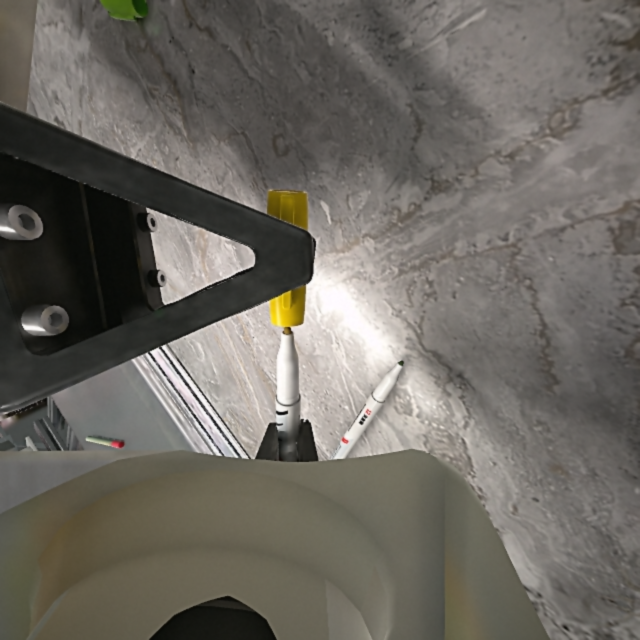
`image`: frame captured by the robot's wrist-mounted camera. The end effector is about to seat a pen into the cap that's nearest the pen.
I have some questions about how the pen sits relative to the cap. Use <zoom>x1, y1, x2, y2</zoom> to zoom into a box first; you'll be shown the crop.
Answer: <zoom>240, 300, 350, 410</zoom>
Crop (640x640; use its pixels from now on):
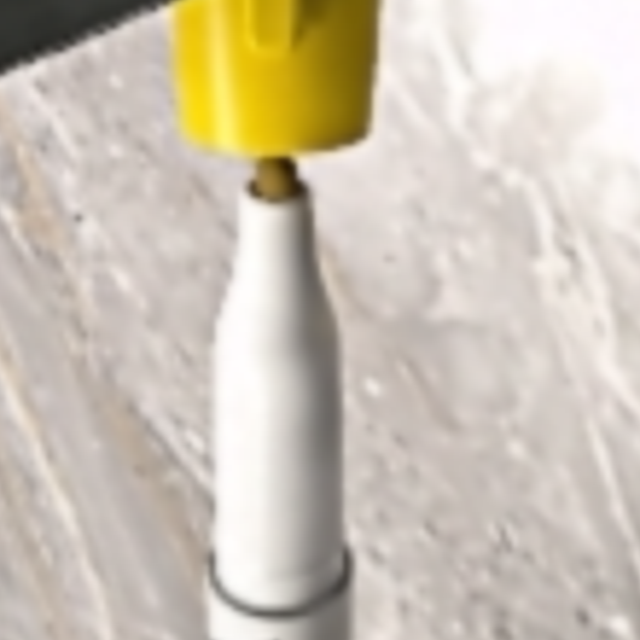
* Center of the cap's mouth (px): (277, 129)
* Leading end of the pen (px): (276, 147)
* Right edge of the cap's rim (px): (359, 129)
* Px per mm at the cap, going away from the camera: 4.7
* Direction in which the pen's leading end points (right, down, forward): [0.05, -0.89, -0.46]
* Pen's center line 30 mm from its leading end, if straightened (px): (275, 600)
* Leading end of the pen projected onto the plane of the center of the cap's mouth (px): (276, 129)
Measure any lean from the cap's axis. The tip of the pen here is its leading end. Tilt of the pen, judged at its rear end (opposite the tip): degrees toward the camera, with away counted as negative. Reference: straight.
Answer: -12.2°
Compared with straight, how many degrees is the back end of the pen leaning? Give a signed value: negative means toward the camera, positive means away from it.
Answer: +12.2°
